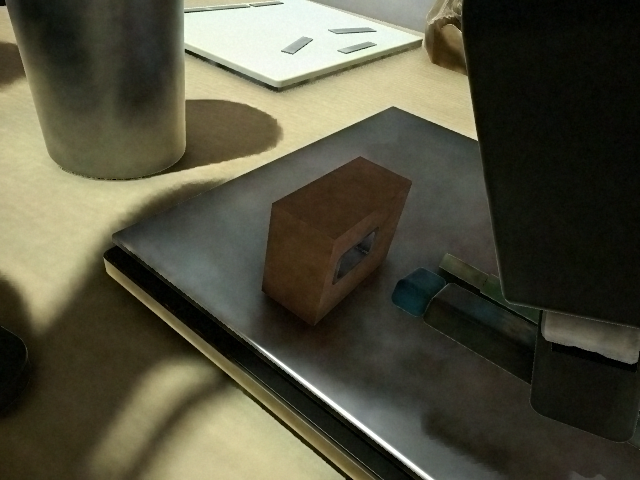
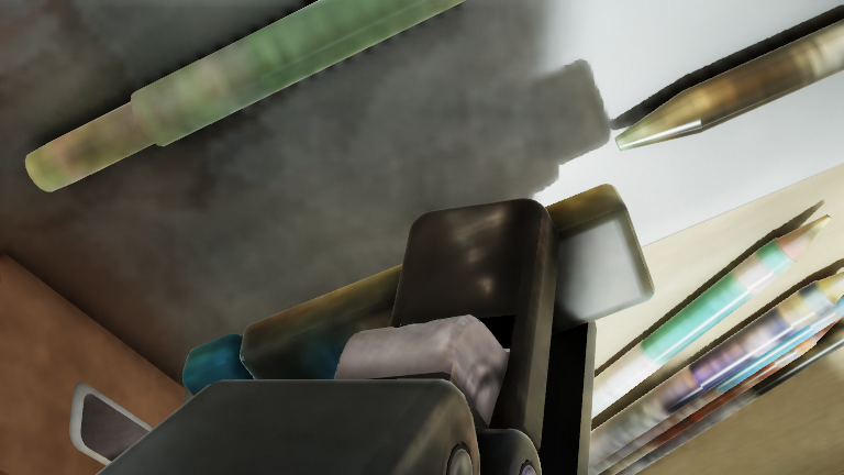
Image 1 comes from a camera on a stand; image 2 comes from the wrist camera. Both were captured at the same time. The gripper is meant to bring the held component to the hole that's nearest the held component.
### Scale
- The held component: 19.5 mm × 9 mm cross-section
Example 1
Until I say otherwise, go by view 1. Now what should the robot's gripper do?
Turn the held component 16° anticlockwise, as seen from its tail end. Then guide it straight in.
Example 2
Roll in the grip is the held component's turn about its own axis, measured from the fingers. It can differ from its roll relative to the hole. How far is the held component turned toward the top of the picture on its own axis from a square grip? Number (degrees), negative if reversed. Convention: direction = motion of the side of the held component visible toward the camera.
10
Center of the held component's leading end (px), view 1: [403, 282]
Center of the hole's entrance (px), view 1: [356, 254]
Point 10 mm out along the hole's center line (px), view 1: [382, 270]
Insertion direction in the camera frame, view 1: [-0.79, -0.47, 0.39]
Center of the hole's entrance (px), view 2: [123, 440]
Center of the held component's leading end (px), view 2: [210, 402]
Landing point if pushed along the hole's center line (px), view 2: [122, 439]
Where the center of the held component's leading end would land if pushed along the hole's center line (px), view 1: [356, 254]
